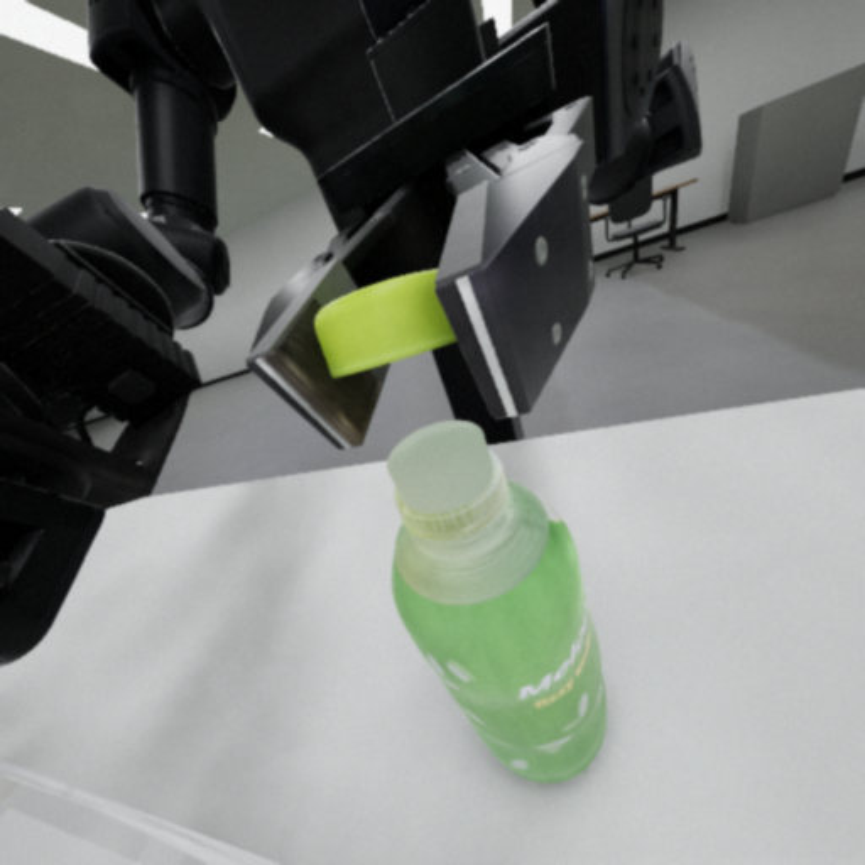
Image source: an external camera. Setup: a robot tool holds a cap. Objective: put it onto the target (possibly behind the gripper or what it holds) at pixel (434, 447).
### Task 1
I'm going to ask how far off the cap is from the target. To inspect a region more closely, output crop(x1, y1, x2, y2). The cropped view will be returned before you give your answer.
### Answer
crop(280, 230, 610, 560)
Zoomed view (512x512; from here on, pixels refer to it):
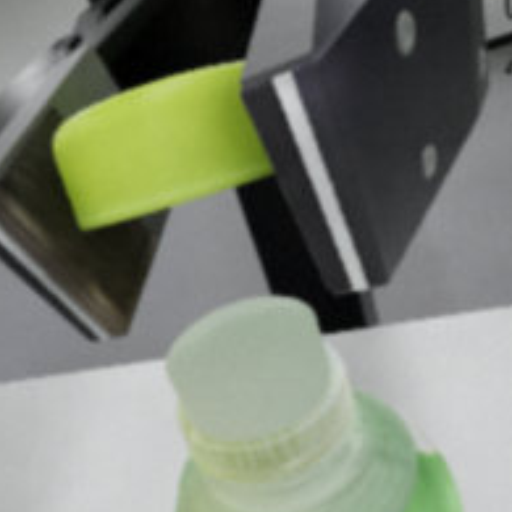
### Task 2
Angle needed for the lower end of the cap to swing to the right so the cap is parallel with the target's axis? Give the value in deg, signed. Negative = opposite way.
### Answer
4
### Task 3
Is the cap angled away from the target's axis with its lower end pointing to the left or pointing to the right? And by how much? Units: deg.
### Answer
Left, 4 degrees
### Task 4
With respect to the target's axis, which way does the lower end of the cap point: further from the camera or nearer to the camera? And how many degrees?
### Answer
Nearer, 12 degrees
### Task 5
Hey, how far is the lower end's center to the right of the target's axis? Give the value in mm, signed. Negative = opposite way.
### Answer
2.0
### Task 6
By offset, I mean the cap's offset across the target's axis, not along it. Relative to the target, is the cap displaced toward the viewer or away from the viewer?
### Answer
Toward the viewer
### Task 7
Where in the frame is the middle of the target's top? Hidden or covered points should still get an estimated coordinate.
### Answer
(238, 339)
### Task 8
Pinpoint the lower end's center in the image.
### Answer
(196, 193)
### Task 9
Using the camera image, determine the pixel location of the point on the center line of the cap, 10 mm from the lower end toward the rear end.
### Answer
(172, 114)
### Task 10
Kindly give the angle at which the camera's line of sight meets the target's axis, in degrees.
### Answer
59 degrees
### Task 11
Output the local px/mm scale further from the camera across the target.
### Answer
3.2
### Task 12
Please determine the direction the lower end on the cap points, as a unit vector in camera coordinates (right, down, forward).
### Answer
[0.28, 0.92, 0.29]
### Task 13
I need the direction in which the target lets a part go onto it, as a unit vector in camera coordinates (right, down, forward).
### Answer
[0.32, 0.82, 0.48]
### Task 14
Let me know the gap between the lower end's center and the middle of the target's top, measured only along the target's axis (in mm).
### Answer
25.6 mm
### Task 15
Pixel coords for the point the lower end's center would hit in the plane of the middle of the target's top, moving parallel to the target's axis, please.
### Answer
(255, 348)
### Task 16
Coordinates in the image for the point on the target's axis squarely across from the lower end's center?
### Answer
(180, 192)
